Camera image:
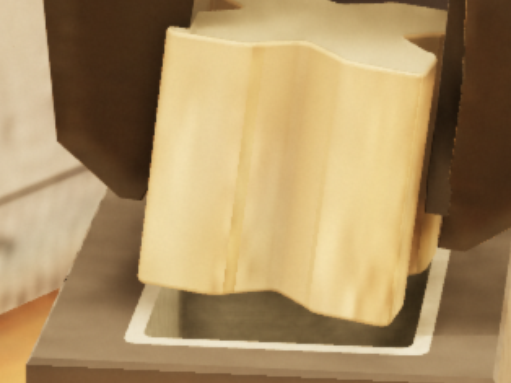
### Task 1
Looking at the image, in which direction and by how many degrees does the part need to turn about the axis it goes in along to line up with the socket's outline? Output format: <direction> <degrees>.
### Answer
counterclockwise 6
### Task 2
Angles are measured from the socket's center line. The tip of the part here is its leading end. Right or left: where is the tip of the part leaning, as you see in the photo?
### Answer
left
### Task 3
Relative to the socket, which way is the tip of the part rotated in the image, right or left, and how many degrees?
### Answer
Left, 6 degrees
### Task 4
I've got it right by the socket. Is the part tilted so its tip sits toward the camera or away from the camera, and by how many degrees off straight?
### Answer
Tip toward the camera, 2°
